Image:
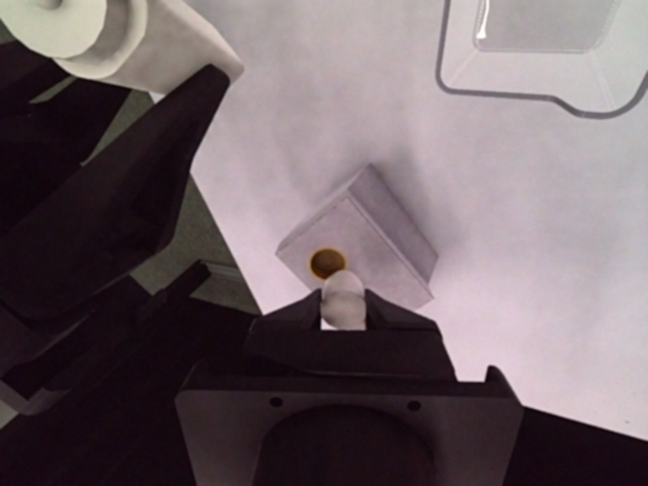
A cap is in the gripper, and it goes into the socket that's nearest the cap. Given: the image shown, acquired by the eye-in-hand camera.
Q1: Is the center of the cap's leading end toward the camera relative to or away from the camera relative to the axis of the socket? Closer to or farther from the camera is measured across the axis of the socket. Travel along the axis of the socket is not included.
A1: away

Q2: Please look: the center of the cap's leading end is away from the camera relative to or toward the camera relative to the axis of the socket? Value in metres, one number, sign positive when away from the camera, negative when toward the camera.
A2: 0.0030

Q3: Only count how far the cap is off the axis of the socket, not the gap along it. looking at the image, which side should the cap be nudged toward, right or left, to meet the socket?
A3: left

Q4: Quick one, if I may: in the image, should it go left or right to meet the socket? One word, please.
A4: left
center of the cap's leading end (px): (343,287)
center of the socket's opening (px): (327,264)
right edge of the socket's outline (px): (345,265)
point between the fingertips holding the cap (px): (343,297)
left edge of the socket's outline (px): (310,264)
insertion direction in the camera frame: [0.05, -0.40, 0.91]
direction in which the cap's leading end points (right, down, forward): [0.05, -0.39, 0.92]
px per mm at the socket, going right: 1.4
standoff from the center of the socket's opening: 0.0241 m
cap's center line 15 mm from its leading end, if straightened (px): (343,300)
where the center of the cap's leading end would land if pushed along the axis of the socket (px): (343,269)
